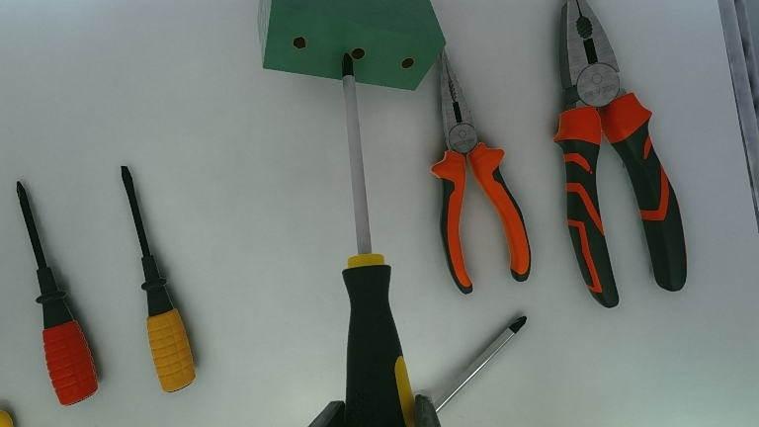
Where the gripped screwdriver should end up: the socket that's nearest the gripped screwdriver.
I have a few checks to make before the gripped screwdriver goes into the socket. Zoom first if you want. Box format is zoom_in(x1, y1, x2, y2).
zoom_in(290, 10, 390, 110)
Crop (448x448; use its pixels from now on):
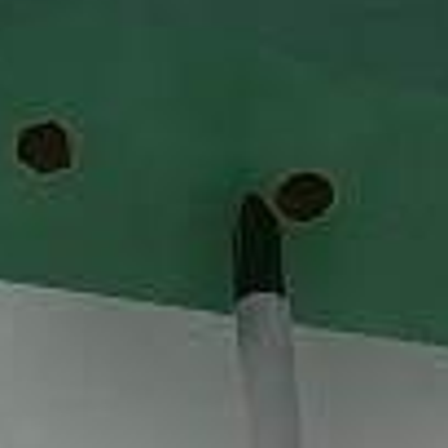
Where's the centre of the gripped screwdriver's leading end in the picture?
(251, 198)
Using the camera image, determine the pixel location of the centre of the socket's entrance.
(304, 197)
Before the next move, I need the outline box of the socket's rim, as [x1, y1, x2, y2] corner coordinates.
[275, 172, 333, 222]
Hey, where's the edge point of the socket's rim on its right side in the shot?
(333, 189)
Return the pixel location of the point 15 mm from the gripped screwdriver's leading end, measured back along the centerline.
(262, 314)
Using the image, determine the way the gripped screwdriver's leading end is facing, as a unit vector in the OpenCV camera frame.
[-0.10, -0.97, 0.23]
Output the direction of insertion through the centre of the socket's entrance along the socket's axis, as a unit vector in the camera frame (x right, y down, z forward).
[-0.21, -0.91, 0.35]
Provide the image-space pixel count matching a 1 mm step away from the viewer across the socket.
7.0
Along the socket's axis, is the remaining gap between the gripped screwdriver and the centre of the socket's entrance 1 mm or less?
yes
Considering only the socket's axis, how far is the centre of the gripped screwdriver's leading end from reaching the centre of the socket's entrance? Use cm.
0.06 cm
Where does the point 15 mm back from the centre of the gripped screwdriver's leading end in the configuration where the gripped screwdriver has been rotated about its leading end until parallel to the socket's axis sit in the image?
(275, 300)
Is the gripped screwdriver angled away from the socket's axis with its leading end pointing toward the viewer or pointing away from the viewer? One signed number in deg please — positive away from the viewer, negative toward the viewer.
-7
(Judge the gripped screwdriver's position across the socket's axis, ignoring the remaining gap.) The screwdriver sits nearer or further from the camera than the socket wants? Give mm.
Nearer, 2.5 mm.
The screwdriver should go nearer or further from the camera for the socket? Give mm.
Further, 2.5 mm.
